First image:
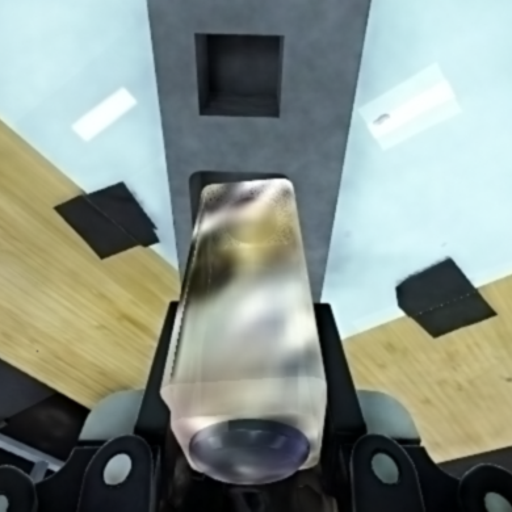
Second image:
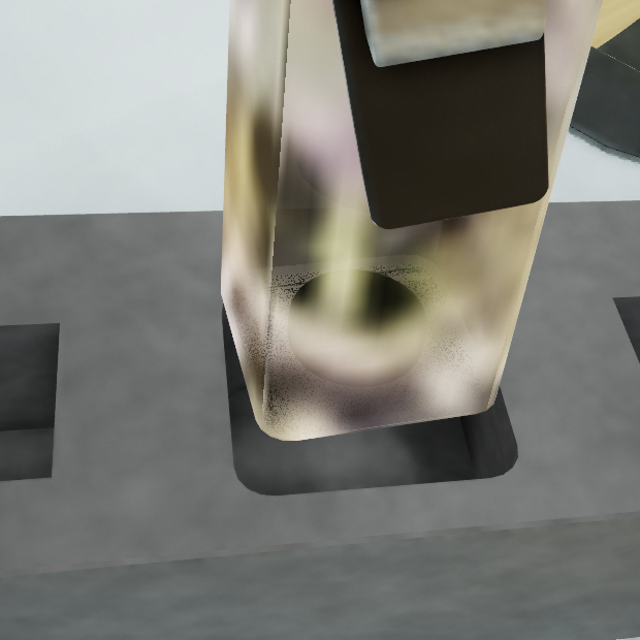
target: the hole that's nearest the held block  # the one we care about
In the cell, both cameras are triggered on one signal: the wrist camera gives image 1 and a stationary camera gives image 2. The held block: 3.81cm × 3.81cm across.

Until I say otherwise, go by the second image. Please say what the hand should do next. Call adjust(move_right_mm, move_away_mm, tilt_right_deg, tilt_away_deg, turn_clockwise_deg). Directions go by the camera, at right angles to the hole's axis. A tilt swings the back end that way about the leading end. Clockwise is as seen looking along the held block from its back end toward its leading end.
adjust(2.2, -4.9, -1, -2, 7)

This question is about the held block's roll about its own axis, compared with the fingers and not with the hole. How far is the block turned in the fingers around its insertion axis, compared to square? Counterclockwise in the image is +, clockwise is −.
8°

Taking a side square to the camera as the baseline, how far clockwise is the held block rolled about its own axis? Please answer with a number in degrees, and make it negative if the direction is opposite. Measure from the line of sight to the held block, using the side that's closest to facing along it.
-21

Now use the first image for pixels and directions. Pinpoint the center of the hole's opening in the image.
(239, 212)

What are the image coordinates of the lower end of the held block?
(251, 214)

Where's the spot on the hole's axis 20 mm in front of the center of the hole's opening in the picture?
(236, 246)

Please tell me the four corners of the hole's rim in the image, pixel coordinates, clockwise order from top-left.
(187, 170), (291, 173), (284, 249), (194, 246)

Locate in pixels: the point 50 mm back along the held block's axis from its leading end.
(250, 328)

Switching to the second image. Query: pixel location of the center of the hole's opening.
(364, 377)

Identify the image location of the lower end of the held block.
(355, 343)

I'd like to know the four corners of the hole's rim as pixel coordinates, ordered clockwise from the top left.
(219, 288), (468, 278), (526, 475), (236, 499)

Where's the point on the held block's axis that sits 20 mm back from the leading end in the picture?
(368, 248)

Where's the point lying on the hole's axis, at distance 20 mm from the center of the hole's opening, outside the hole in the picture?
(375, 287)

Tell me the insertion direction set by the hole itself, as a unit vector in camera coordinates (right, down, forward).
[-0.13, 0.71, 0.69]

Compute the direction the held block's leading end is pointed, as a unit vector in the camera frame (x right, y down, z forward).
[-0.16, 0.73, 0.67]

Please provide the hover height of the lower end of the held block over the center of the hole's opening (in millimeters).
2.5 mm

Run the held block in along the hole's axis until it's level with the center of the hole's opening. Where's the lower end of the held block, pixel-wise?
(353, 353)

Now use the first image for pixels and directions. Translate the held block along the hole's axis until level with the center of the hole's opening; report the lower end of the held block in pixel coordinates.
(251, 211)

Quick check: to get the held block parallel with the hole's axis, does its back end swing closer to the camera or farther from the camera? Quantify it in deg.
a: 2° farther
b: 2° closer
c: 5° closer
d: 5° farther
b

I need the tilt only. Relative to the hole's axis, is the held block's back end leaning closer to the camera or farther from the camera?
farther
